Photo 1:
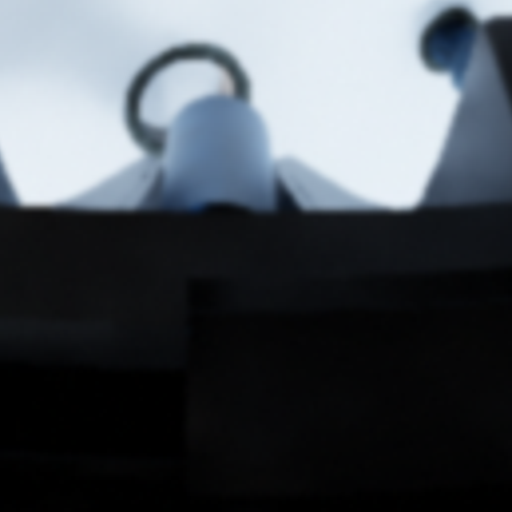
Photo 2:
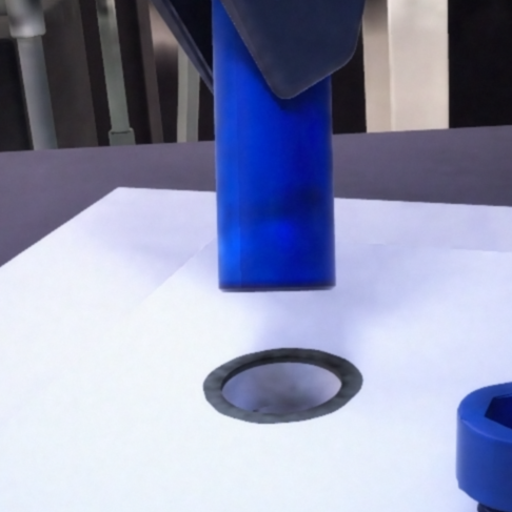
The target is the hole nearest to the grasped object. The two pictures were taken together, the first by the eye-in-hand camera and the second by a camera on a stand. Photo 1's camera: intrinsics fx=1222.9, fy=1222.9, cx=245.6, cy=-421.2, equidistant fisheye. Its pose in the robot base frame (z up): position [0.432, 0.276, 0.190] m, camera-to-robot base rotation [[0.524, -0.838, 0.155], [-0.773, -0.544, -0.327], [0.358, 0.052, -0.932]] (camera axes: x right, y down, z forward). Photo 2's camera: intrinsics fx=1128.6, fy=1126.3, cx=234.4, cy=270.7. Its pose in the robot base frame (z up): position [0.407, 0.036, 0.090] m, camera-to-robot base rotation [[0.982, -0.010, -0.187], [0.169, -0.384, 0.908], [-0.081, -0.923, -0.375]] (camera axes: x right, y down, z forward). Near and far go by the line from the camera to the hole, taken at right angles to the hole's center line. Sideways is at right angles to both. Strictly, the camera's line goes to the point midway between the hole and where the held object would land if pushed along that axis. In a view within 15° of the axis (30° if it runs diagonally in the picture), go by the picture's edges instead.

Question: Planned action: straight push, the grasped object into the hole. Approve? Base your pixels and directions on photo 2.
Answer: No. Swing the grasped object's back end 3° to the left and 23° toward the viewer, pivoting on its leading end. Then push it straight in.
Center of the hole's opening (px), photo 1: (188, 104)
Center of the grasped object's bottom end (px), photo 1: (218, 141)
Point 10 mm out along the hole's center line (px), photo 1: (208, 131)
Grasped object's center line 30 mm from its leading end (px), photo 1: (218, 207)
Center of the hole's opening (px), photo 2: (281, 383)
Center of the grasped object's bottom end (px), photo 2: (277, 291)
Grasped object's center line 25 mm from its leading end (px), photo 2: (272, 107)
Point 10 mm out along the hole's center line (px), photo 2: (276, 318)
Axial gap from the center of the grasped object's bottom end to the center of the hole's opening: 14 mm
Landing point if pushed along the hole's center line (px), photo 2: (284, 383)
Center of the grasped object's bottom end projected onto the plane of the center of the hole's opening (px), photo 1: (189, 102)
